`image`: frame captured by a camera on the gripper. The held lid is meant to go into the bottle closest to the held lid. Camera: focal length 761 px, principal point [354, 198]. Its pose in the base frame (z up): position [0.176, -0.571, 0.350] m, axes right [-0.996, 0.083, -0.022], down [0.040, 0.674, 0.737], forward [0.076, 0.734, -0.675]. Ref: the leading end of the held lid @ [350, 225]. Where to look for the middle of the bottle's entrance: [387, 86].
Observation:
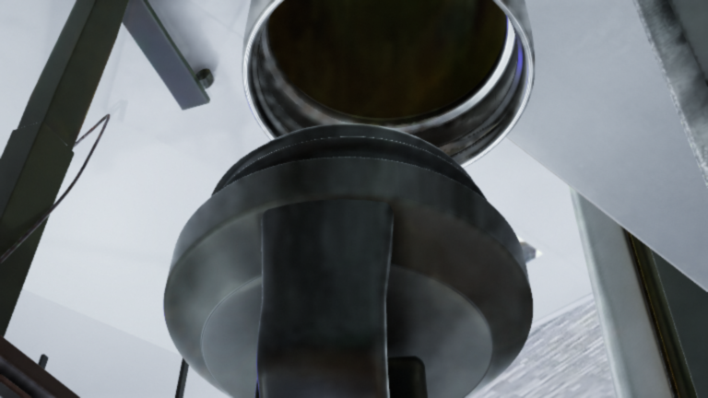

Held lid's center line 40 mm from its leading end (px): [346, 372]
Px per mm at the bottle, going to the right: 3.9
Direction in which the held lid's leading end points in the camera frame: [0.02, -0.69, 0.72]
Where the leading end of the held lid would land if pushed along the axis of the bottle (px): [353, 118]
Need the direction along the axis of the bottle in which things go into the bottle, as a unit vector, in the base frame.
[0.00, 0.00, -1.00]
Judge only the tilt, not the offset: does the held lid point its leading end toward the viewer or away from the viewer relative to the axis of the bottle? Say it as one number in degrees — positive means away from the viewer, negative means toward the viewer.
+4
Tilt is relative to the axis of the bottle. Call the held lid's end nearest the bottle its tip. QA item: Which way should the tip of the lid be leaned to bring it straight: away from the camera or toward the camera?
The tip should be leaned 4° toward the camera.
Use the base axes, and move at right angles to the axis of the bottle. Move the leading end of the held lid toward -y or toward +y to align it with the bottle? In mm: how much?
-y, 10.4 mm
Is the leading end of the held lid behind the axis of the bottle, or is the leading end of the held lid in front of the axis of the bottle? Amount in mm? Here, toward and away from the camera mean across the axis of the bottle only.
Behind, 11.1 mm
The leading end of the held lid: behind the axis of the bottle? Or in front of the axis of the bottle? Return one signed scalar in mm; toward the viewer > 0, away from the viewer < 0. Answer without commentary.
-11.1
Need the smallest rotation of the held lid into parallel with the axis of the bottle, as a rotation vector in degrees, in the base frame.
[-4, 1, 0]
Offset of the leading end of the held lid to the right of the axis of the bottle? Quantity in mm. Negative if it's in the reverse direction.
-8.6
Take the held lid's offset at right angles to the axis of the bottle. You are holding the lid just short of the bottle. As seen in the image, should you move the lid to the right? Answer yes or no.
Yes
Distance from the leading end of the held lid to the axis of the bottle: 14.0 mm
